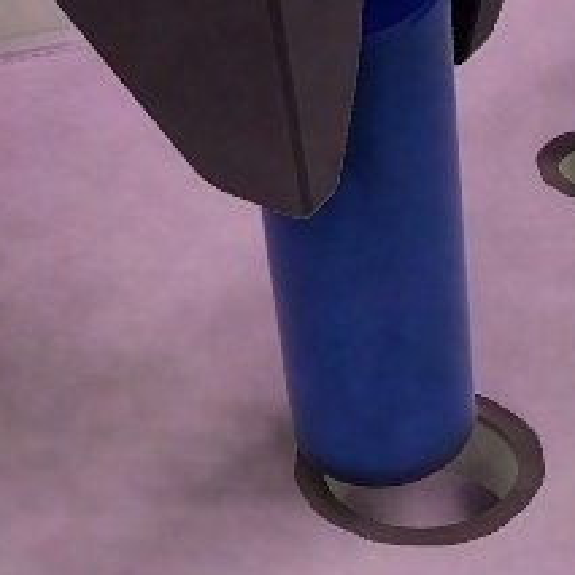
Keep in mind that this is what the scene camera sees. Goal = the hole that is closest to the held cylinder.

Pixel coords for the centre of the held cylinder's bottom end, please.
(384, 420)
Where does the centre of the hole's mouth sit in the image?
(420, 463)
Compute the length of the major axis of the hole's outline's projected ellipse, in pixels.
194 px
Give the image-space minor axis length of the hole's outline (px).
126 px
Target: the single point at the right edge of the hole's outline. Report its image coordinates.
(519, 462)
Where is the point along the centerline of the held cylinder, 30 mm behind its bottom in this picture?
(356, 169)
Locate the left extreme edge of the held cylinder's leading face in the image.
(292, 425)
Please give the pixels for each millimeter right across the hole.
11.4
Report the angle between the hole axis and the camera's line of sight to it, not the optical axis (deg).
50°
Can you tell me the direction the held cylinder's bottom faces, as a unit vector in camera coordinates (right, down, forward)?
[0.09, 0.58, 0.81]
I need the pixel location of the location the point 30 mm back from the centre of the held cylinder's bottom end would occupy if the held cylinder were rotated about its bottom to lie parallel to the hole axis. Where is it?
(380, 127)
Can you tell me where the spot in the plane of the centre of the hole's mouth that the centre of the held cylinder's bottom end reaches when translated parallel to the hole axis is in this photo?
(384, 448)
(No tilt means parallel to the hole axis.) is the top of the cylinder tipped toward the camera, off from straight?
yes
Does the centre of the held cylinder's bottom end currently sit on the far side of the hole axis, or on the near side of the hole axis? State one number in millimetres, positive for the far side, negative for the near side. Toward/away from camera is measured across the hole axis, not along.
2
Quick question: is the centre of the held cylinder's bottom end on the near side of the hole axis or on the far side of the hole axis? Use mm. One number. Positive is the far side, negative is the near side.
2
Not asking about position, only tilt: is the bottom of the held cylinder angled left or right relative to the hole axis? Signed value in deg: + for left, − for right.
-4
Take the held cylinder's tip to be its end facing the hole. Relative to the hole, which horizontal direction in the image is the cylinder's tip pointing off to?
Right
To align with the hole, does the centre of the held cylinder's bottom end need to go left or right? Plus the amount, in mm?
right, 3 mm
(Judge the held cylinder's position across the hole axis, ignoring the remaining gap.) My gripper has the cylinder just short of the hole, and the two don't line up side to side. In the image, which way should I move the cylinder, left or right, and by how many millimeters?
Right, 3 mm
